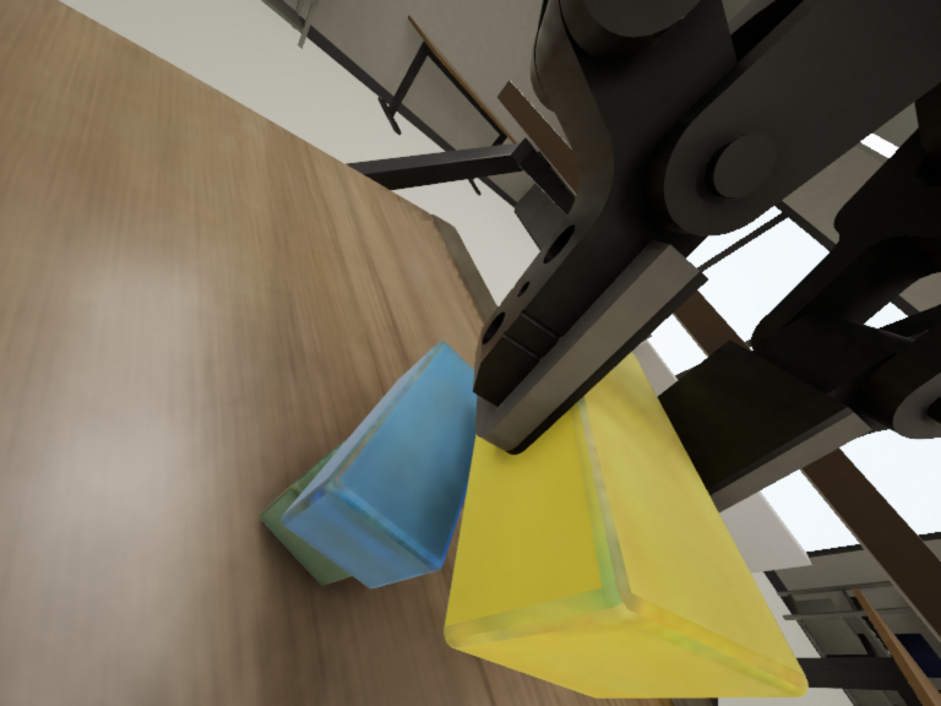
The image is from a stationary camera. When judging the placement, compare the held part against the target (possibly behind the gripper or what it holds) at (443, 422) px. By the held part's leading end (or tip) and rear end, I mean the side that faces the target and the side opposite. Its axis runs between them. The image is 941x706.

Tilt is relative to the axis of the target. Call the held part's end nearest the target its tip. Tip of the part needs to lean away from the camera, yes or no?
No
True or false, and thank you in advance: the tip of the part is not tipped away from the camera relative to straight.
False
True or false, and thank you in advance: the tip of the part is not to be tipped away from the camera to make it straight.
True
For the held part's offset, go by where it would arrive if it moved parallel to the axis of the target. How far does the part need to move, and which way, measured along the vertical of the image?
21 mm toward the top
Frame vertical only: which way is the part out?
Toward the bottom
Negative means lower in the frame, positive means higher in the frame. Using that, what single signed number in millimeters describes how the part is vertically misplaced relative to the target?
-21 mm
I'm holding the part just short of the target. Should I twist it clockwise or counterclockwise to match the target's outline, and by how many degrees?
Clockwise, 9 degrees.
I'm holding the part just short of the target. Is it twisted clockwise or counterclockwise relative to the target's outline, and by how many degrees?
Counterclockwise, 9 degrees.
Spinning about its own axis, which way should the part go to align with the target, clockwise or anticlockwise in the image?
It should go clockwise.
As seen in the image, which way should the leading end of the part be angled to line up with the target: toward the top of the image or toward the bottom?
top
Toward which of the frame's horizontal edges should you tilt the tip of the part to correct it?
Toward the top edge
